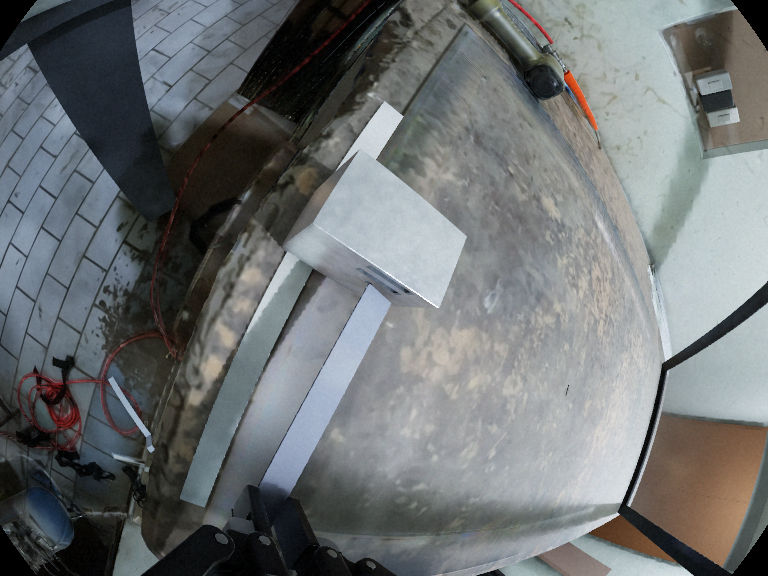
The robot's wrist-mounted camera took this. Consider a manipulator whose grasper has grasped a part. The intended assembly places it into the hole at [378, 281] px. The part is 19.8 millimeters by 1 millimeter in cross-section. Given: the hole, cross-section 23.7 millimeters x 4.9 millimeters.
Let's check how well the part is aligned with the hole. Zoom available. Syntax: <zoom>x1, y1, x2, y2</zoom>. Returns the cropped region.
<zoom>280, 230, 450, 400</zoom>
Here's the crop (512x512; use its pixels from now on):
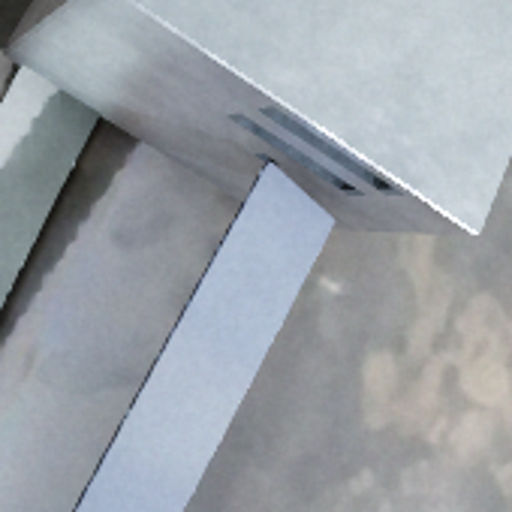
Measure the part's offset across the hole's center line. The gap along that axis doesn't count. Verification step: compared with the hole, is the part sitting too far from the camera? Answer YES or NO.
YES
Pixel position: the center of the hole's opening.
(297, 156)
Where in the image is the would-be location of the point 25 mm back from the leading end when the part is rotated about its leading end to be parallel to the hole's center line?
(243, 315)
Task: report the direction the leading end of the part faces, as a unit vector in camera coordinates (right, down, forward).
[0.44, -0.82, 0.35]
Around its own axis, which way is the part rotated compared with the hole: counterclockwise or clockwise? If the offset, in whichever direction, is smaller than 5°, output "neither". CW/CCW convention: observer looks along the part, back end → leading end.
clockwise
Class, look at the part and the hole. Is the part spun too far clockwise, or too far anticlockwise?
clockwise
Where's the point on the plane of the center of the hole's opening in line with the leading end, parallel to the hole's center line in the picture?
(308, 178)
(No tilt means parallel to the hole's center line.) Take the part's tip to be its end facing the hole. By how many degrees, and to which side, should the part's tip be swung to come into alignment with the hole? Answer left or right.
3 degrees, left
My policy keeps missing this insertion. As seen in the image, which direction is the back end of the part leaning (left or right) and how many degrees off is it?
Left, 3 degrees
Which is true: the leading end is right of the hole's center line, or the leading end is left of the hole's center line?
right
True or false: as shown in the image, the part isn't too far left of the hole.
True
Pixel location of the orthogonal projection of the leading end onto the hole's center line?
(291, 170)
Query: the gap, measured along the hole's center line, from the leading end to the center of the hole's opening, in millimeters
3
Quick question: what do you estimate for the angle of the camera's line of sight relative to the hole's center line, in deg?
74
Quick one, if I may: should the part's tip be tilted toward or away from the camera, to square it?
Toward
